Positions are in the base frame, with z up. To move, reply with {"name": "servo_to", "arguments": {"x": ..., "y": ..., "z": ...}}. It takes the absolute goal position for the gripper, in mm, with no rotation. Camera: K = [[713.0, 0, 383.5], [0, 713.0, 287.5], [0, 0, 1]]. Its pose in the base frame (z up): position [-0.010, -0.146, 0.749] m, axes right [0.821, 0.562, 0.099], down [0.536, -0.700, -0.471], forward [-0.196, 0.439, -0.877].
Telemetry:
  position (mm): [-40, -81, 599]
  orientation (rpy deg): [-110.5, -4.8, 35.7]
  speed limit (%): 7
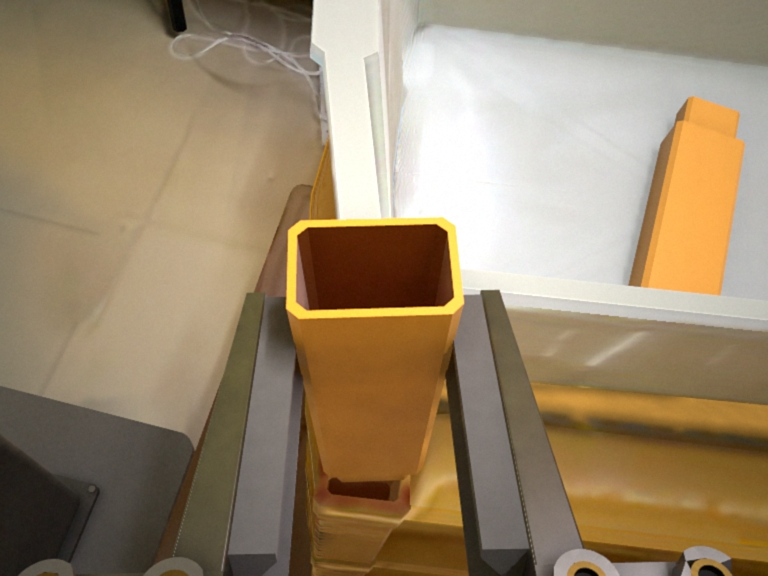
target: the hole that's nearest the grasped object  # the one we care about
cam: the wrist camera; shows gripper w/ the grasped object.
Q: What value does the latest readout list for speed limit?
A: 7%
